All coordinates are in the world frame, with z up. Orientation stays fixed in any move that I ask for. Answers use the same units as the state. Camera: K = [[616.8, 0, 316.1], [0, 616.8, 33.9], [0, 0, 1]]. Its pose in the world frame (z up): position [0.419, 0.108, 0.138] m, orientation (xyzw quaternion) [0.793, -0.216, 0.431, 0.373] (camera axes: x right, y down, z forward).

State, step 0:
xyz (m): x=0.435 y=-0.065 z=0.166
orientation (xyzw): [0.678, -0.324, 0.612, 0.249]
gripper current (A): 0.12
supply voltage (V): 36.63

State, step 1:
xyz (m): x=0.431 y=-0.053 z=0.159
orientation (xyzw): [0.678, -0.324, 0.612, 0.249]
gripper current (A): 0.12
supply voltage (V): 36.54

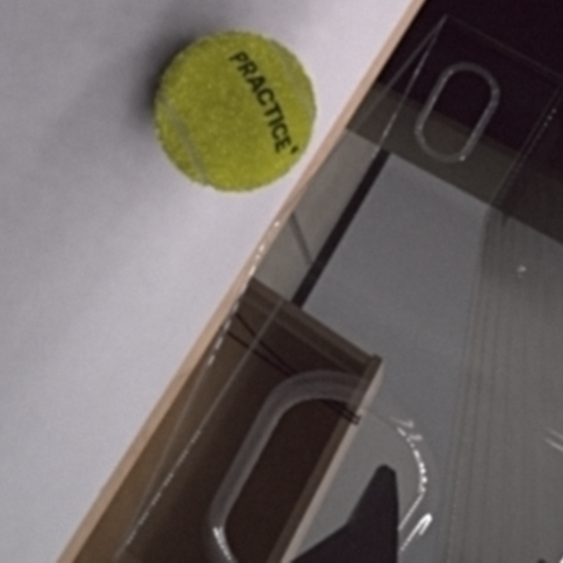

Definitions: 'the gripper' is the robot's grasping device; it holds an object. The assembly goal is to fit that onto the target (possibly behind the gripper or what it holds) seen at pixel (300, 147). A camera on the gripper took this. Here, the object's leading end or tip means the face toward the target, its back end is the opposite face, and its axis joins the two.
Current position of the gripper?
x=0.431 y=-0.053 z=0.159
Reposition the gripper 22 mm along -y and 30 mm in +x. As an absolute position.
x=0.461 y=-0.075 z=0.159
